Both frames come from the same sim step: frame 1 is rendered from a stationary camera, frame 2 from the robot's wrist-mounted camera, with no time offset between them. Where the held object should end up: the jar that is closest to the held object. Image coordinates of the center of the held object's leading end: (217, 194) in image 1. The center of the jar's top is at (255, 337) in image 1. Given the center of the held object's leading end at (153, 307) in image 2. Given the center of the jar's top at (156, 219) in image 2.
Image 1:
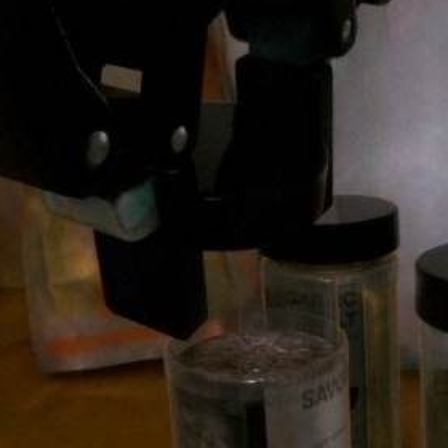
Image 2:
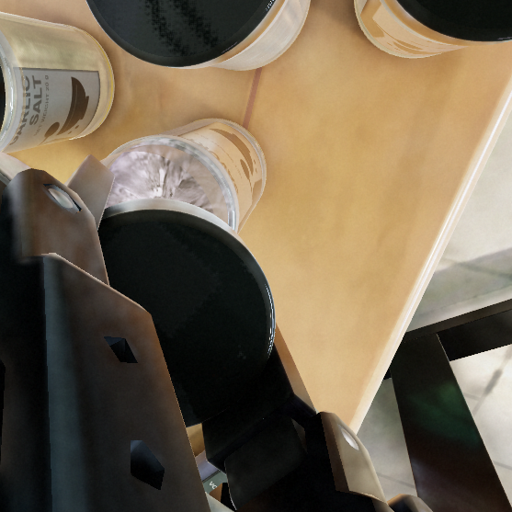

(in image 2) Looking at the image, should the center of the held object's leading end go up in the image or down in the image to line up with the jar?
Up

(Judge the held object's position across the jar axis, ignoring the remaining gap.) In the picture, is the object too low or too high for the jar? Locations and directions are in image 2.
It's too low in the picture.

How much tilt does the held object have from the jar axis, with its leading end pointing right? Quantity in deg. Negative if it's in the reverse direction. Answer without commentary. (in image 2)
-19

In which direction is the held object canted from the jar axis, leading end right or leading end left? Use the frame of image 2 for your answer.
Left

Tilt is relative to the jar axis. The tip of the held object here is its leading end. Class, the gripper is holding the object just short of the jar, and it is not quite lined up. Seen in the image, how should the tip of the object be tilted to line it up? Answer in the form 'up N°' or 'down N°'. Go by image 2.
up 3°

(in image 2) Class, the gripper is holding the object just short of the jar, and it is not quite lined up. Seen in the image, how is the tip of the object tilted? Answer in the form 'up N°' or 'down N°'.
down 3°

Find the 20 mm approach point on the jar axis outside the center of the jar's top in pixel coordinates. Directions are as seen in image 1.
(250, 256)

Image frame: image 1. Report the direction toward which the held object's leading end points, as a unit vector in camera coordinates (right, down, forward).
[-0.05, 0.85, 0.52]

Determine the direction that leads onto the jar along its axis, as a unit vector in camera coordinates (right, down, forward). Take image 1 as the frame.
[0.06, 0.97, 0.22]

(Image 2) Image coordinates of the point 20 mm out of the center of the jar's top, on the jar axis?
(130, 240)

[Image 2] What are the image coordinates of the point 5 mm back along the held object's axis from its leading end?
(153, 316)

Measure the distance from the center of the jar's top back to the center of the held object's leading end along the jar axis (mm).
37.7 mm

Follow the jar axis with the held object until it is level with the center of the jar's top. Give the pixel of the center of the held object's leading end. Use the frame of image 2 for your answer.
(197, 250)

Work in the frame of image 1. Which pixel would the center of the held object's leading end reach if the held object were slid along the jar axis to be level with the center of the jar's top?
(229, 360)

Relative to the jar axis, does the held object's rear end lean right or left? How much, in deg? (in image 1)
Right, 6°

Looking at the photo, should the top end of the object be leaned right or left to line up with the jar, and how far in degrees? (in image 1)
Left, 6°
